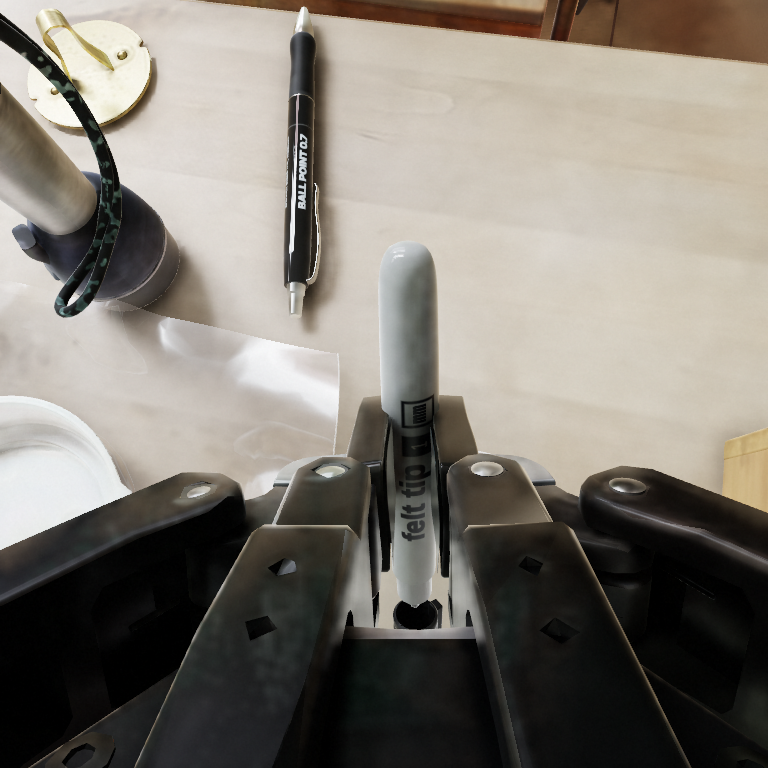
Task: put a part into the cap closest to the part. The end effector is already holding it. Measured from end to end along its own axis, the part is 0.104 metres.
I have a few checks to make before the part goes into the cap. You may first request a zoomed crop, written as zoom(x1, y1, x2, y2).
zoom(330, 480, 520, 670)
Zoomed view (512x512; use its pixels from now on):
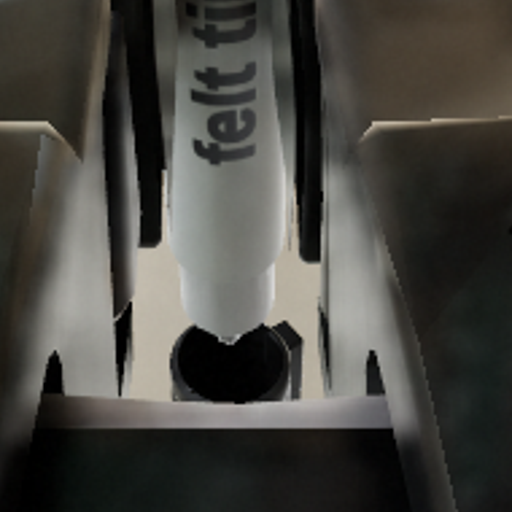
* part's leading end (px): (228, 337)
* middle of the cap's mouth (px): (230, 358)
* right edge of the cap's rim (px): (284, 359)
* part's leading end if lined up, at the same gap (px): (230, 337)
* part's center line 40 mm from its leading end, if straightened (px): (225, 28)
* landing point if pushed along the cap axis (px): (228, 359)

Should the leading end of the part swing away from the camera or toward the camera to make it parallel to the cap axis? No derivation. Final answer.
toward

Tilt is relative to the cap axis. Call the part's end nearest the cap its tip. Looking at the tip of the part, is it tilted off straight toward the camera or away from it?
Away

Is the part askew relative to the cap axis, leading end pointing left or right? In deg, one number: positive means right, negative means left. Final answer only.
0
